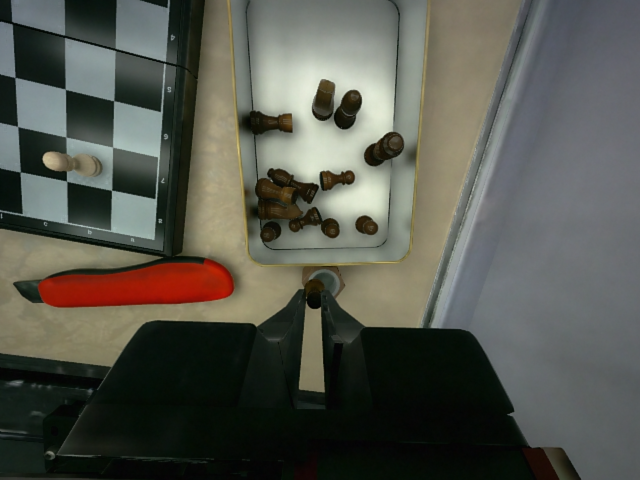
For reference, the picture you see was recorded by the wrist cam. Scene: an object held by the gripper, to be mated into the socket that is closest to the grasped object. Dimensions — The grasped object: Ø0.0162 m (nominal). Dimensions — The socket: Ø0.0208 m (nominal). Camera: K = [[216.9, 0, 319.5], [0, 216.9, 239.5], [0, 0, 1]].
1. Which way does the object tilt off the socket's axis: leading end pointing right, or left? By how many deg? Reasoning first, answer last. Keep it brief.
Leading end at (314, 287)
20 mm back along its center line: (314, 298)
If it were straight, that would be at (315, 299)
The difference has a component of 0.2 px left
At about 1.45 px/mm, that's 0.2 / 1.45 = 0.1 mm
Its back end leans asin(0.1 / 20) = 0° that way
Final answer: 0 degrees
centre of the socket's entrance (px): (323, 284)
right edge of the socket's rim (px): (336, 283)
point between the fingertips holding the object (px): (315, 285)
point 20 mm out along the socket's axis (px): (325, 296)
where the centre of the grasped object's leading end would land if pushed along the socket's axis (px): (314, 285)
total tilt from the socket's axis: 4 degrees
